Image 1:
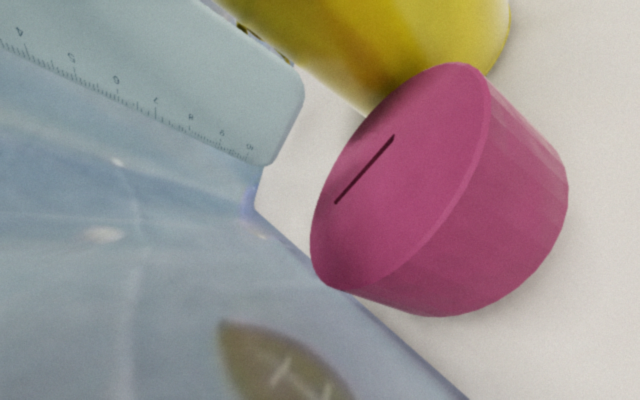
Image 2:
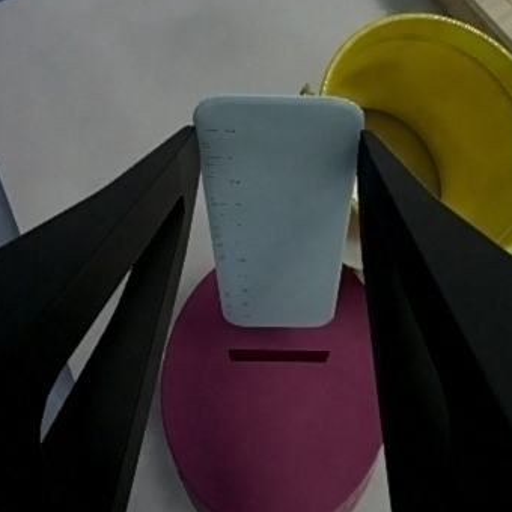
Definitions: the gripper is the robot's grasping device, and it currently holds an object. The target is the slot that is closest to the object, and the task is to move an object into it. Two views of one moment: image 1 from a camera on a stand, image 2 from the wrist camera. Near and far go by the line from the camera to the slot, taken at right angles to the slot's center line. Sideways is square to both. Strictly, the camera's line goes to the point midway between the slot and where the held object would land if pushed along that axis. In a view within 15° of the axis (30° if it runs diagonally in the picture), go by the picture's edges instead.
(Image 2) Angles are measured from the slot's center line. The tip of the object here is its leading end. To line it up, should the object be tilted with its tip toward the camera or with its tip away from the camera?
Tilt it 3.3° with its tip toward the camera.
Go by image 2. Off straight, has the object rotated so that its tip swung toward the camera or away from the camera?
Away from the camera
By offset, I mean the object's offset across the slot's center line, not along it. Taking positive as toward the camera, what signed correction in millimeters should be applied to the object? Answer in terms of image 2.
-3.0 mm
